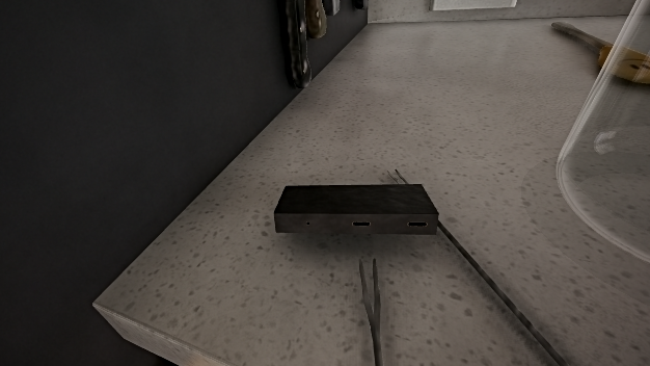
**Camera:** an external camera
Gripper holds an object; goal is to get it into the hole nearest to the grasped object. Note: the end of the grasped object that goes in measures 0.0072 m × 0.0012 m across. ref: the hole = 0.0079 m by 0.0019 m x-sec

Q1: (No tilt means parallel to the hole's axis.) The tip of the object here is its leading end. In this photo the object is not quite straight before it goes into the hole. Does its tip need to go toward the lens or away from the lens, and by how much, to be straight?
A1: Away from the lens, 10°
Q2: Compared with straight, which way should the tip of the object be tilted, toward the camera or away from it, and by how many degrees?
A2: Away from the camera, 10°
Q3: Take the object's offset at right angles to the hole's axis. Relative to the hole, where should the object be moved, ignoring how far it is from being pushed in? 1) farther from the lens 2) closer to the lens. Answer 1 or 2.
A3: 2
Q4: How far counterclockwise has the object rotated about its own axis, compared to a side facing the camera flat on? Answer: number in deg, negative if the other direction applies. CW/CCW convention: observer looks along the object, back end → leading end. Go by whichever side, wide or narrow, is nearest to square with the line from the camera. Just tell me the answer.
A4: -4
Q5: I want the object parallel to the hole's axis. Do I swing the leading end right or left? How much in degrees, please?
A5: 0°
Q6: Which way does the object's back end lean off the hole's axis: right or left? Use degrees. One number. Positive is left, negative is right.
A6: 0
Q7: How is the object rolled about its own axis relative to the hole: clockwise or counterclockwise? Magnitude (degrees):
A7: counterclockwise, 2°
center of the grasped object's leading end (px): x=367, y=259
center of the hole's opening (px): x=361, y=223
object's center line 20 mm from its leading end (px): x=371, y=299
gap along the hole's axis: 18.2 mm
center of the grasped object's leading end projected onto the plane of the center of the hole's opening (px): x=364, y=235
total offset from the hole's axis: 6.7 mm
